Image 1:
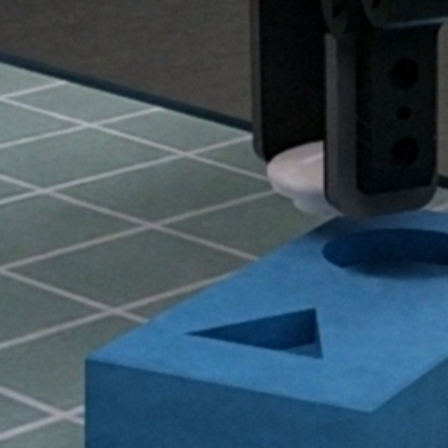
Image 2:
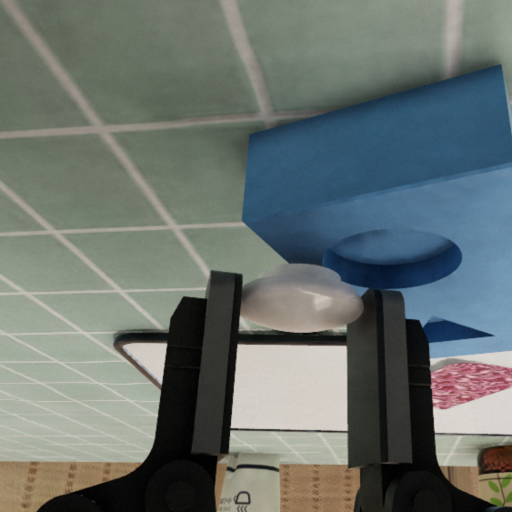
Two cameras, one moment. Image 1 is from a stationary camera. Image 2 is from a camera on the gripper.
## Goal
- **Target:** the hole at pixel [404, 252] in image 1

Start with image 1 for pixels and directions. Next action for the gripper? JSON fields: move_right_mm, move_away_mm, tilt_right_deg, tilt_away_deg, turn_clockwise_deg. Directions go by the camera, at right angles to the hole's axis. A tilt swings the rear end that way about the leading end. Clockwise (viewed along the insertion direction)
{"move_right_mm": 13.2, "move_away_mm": -17.2, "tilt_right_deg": 2, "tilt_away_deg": 2, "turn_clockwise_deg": 0}

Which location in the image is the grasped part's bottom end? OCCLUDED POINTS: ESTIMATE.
[340, 201]

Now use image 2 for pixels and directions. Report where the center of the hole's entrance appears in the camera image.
[391, 262]

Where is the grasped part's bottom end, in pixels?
[299, 278]

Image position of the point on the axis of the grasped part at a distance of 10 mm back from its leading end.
[298, 320]

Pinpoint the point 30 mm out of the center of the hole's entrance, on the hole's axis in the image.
[395, 386]

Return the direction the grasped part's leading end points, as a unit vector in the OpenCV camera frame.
[0.02, -0.92, 0.38]

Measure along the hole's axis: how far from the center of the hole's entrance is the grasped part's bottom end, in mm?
5 mm

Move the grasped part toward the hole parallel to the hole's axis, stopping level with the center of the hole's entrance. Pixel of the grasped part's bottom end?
[300, 258]

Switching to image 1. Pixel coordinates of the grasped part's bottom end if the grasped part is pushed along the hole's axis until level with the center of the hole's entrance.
[339, 226]
